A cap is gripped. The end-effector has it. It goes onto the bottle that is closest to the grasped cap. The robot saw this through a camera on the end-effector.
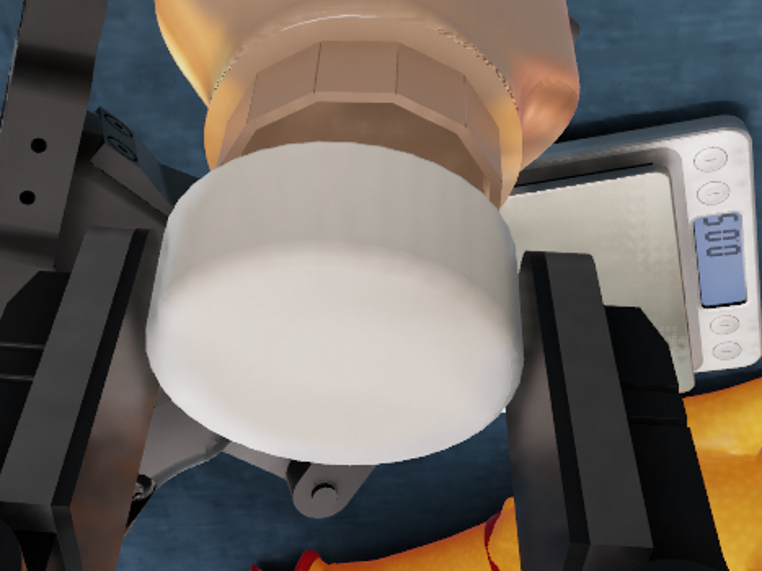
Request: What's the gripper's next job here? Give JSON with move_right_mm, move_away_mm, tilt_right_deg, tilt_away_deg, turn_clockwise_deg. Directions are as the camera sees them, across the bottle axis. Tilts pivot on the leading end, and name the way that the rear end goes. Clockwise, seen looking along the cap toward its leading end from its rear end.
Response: {"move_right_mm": 1.6, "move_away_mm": -0.2, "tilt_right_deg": -1, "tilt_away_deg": -7, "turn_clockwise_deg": 0}
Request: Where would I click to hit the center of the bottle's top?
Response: (357, 206)
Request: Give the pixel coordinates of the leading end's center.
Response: (339, 262)
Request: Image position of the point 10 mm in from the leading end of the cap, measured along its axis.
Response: (334, 334)
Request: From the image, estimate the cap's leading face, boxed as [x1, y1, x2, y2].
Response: [164, 138, 516, 360]
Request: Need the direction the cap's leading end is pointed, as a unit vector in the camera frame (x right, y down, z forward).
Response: [0.08, -0.74, 0.67]
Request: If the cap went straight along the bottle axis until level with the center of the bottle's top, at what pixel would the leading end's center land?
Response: (344, 206)
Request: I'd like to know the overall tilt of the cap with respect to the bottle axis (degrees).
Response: 7
